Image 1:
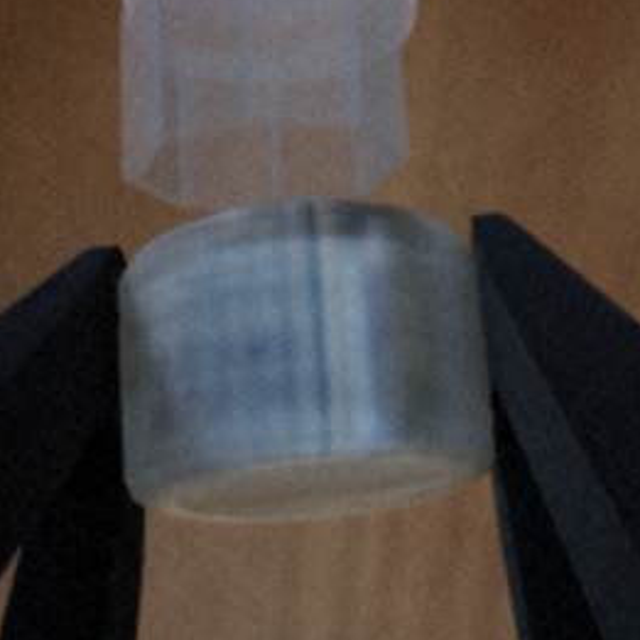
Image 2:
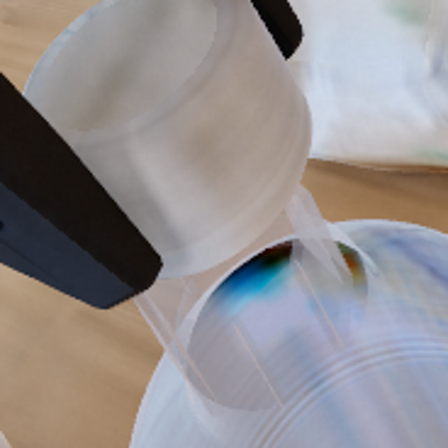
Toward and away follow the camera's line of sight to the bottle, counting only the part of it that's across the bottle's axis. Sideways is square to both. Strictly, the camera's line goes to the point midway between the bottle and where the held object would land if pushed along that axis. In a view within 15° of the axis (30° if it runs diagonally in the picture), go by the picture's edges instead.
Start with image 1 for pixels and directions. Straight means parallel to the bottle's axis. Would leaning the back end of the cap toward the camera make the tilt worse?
Yes
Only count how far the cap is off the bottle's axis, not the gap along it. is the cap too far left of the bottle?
no
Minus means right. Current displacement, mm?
-2 mm
